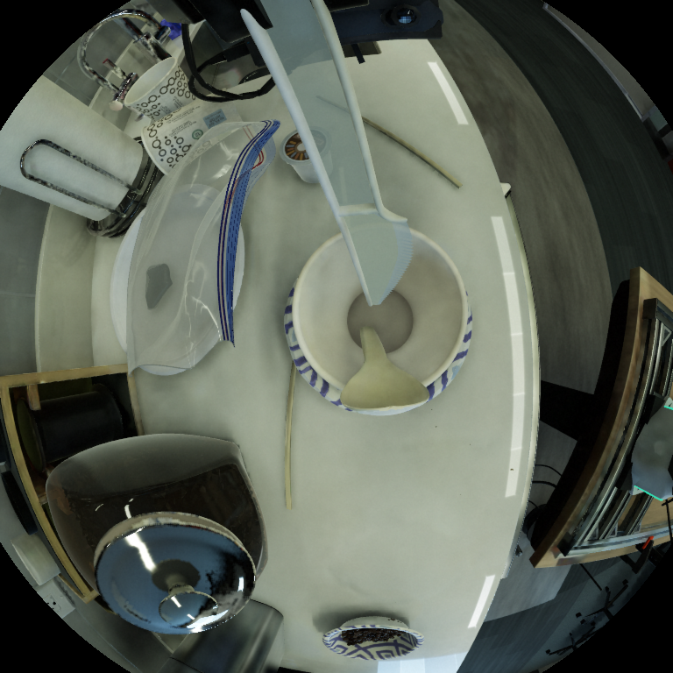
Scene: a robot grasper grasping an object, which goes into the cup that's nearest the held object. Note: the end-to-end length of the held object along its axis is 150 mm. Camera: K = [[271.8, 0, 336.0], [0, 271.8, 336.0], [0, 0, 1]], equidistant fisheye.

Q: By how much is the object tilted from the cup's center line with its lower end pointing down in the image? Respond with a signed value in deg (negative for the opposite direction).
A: 13
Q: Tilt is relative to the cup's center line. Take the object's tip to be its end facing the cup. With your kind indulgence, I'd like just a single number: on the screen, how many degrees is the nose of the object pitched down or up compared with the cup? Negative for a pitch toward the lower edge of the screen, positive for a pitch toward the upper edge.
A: -13°
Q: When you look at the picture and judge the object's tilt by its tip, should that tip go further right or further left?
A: The tip should go further left.
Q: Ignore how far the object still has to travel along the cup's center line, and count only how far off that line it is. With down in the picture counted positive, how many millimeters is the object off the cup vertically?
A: -0.9 mm
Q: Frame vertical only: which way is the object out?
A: Toward the top
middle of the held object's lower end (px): (375, 304)
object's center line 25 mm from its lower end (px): (368, 282)
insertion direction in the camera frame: [0.16, 0.00, 0.99]
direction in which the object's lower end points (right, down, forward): [0.24, 0.23, 0.94]
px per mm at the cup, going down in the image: 2.1
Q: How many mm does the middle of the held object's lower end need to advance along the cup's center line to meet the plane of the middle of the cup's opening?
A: Unclear when looking along the axis: about 0 to 9 mm. A side view would help.
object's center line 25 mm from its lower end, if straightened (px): (375, 297)
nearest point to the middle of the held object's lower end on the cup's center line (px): (379, 306)
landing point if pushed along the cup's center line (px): (376, 305)
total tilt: 14 deg
